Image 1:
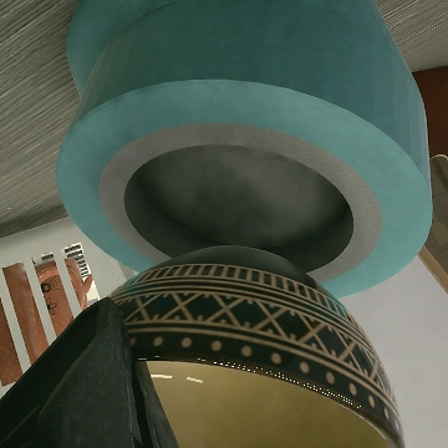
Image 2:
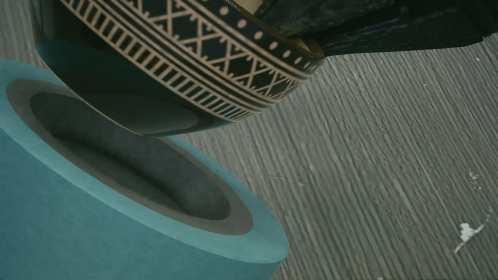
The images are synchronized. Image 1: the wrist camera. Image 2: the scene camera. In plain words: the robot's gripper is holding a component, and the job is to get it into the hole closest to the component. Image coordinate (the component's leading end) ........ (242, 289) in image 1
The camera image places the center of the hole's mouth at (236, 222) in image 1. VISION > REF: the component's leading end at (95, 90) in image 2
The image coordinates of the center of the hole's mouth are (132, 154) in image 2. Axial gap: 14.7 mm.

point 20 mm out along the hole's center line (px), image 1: (228, 270)
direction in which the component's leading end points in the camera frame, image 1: [0.17, -0.74, 0.65]
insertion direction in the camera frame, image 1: [0.16, -0.82, 0.55]
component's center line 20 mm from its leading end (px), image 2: (129, 46)
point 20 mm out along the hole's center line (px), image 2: (160, 107)
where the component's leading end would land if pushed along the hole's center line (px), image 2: (75, 125)
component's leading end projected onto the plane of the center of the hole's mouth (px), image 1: (247, 256)
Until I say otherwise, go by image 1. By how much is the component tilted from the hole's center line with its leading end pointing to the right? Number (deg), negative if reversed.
1.2
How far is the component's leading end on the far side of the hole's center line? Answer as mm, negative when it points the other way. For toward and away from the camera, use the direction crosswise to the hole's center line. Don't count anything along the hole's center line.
23
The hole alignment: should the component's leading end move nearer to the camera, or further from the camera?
nearer
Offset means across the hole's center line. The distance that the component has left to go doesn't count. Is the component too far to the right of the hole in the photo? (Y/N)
Y
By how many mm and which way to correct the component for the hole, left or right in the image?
6 mm left
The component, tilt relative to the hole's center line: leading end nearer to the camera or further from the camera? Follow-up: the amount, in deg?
7.7 degrees further
